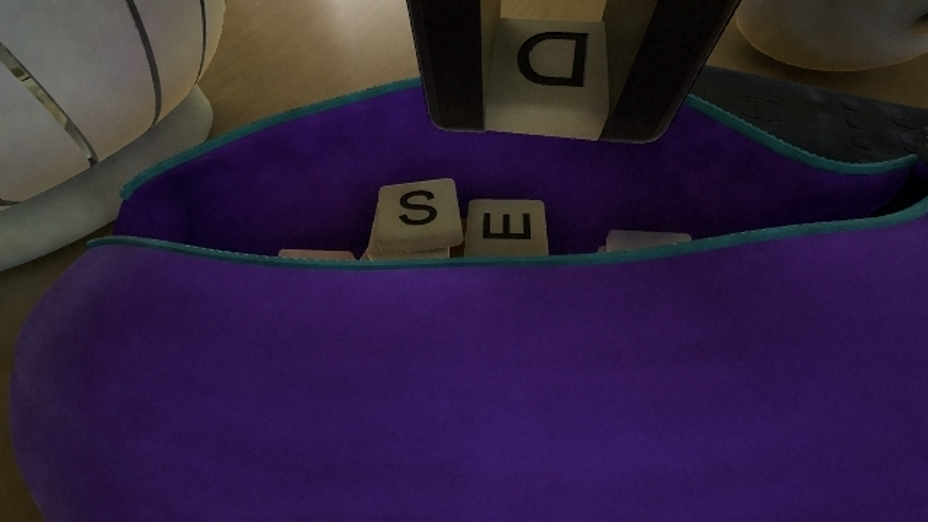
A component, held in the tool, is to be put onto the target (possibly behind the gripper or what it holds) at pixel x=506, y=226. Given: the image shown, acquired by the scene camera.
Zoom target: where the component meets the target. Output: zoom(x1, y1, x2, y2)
zoom(340, 0, 780, 440)
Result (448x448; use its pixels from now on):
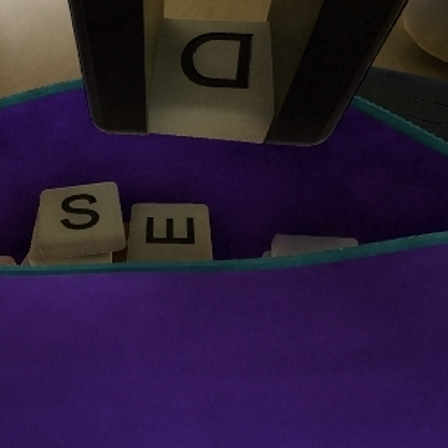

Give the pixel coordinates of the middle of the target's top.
(169, 230)

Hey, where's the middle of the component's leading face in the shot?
(209, 91)

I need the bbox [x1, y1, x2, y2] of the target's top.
[125, 201, 214, 264]

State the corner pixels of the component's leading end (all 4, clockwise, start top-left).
(155, 46), (279, 53), (276, 147), (132, 133)

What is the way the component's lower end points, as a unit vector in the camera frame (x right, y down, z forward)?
[0.08, 0.43, 0.90]

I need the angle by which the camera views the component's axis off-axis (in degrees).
52 deg

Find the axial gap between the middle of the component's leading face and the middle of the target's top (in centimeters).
3.40 cm

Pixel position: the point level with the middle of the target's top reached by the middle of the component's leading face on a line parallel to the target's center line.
(188, 243)

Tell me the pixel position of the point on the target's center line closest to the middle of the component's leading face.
(180, 79)

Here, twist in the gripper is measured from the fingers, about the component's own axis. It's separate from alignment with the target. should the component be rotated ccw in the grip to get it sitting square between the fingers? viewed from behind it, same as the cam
yes

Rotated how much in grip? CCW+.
-4°

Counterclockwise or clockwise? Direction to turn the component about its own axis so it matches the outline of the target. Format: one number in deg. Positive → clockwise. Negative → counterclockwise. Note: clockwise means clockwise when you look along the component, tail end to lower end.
-9

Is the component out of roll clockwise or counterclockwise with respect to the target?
Clockwise

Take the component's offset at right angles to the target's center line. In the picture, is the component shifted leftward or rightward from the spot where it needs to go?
It's shifted rightward.

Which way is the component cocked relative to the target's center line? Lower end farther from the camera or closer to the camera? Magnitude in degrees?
Farther, 10 deg

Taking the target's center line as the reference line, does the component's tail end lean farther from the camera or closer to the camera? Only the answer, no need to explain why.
Closer

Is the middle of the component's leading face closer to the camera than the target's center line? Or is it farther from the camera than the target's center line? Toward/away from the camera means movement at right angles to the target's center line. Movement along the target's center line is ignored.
Closer

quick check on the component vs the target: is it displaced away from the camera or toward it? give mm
toward the camera, 3.3 mm
